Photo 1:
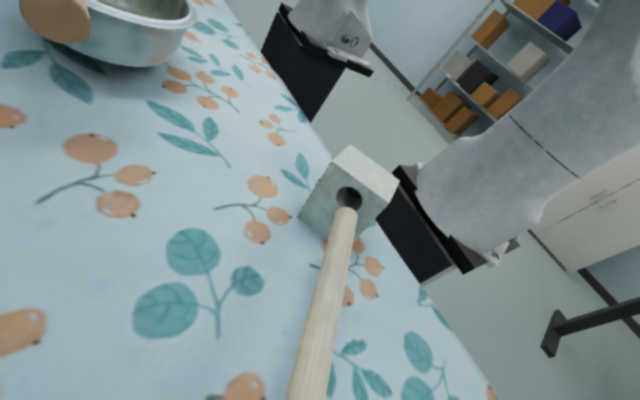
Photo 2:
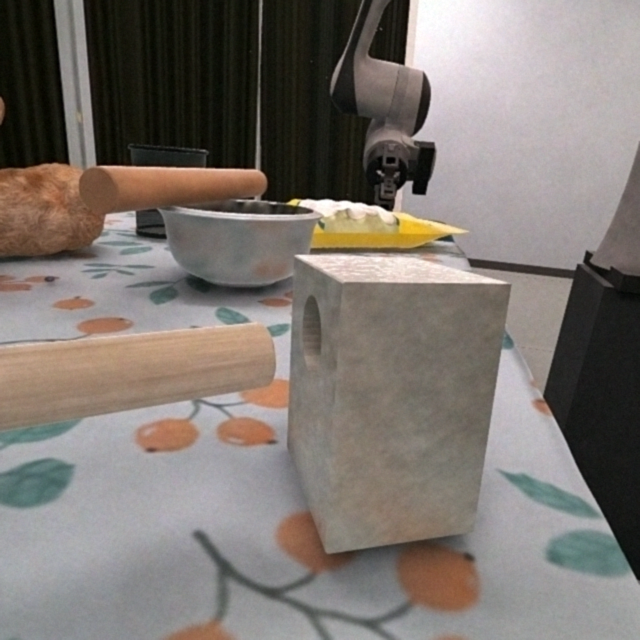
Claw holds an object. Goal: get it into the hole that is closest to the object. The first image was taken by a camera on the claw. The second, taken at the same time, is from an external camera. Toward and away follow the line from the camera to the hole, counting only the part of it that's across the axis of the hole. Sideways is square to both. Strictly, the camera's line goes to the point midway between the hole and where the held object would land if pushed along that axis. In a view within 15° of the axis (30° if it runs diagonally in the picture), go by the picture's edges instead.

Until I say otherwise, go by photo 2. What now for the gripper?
Tilt the object's rear end 5 degrees up in the image and 13 degrees farther from the camera, pivoting on its leading end. Shift the object 5 mm up in the image and 4 mm farther from the camera. Then push it straight in.
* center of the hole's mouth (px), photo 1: [348, 199]
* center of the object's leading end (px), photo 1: [346, 214]
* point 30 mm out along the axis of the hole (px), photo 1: [334, 218]
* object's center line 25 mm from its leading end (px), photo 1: [341, 237]
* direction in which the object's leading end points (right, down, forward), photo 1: [0.22, -0.59, 0.78]
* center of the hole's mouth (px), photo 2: [311, 334]
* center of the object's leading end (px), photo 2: [264, 354]
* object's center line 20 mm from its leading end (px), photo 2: [186, 364]
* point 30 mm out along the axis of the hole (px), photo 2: [200, 336]
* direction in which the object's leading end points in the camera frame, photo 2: [0.87, -0.09, 0.48]
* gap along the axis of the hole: 14 mm
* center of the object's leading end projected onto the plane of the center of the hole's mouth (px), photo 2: [315, 352]
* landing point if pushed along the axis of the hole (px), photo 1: [352, 206]

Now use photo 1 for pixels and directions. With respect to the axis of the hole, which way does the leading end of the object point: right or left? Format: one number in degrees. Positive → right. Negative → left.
-14

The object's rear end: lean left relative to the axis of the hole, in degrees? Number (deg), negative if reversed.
-14
